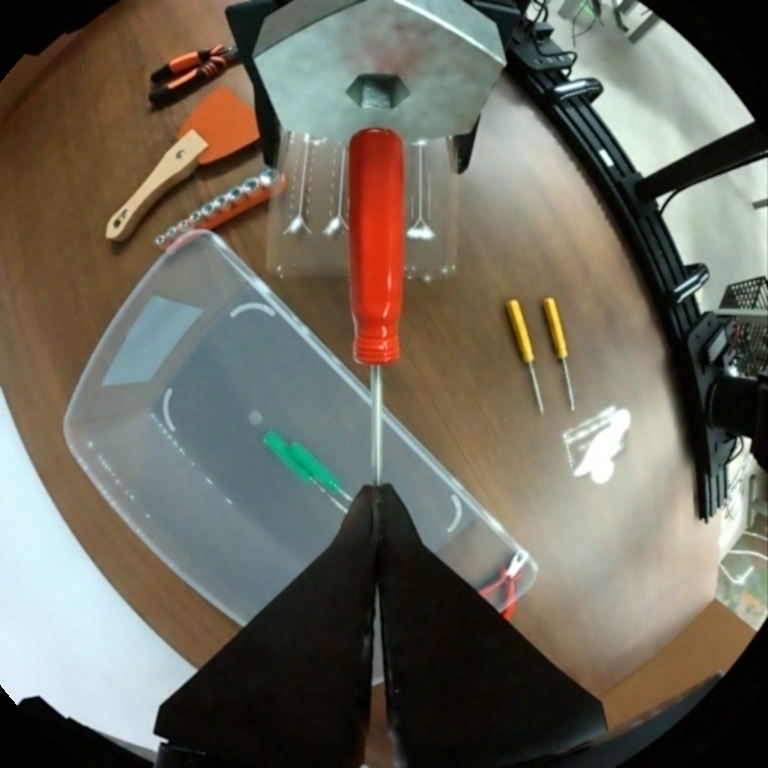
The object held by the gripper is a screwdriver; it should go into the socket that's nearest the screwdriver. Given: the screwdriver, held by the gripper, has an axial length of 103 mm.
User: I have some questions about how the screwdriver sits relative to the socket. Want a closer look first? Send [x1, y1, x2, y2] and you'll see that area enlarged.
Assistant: [280, 20, 600, 340]
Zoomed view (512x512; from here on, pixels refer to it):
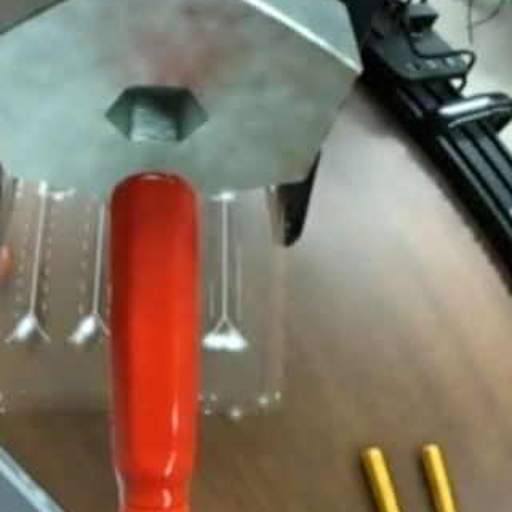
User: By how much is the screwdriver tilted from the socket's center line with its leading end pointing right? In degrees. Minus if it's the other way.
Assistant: -1
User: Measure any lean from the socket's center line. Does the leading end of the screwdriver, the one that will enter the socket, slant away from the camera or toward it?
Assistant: toward
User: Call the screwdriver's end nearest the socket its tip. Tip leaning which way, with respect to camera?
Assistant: Toward the camera.
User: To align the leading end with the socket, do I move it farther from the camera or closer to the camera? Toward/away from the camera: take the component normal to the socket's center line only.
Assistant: Closer
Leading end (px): (154, 178)
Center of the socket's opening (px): (156, 115)
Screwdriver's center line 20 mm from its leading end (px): (153, 312)
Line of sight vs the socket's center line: 48°
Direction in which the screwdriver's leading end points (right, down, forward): [0.00, -0.94, -0.34]
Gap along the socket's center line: 10 mm
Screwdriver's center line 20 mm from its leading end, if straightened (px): (151, 303)
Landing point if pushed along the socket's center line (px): (155, 127)
